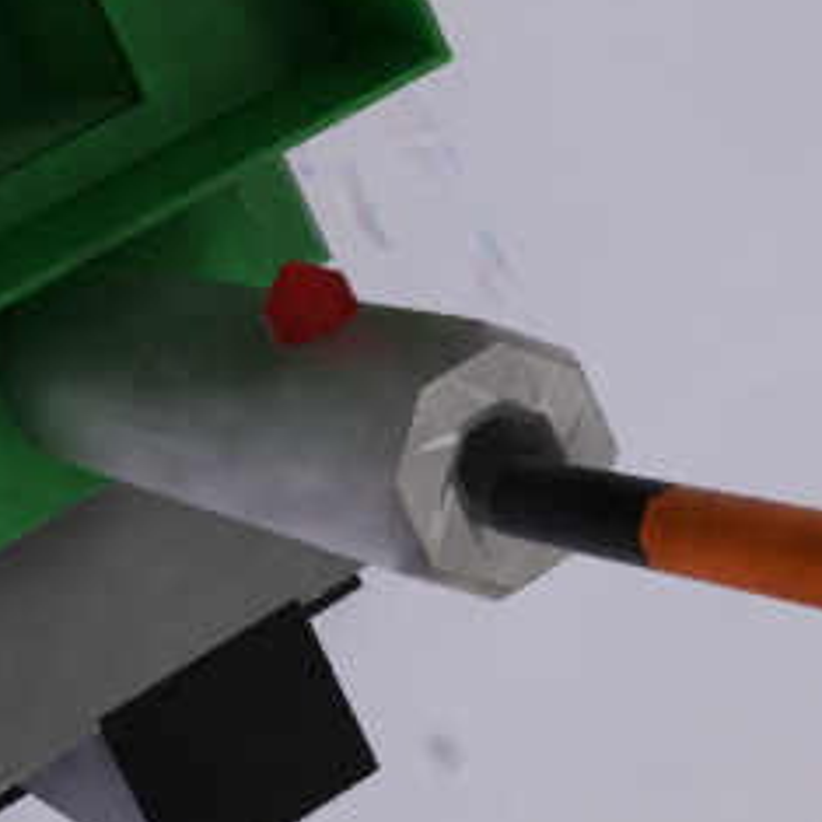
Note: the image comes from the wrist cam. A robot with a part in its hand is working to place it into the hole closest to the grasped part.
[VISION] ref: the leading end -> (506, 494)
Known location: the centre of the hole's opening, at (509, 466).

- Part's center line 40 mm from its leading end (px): (768, 548)
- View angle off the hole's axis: 28°
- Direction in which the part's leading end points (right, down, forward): [-0.50, -0.05, 0.87]
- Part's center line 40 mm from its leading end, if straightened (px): (753, 559)
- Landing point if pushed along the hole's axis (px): (476, 487)
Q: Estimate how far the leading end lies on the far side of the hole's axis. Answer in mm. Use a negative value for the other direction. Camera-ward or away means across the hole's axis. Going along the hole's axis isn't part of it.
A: -2.7
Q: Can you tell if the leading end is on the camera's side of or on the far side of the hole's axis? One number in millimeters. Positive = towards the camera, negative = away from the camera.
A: 2.7
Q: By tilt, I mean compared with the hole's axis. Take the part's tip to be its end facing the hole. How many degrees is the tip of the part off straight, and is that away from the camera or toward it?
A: 2°, toward the camera
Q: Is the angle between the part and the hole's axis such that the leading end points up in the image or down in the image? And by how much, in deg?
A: Down, 1°
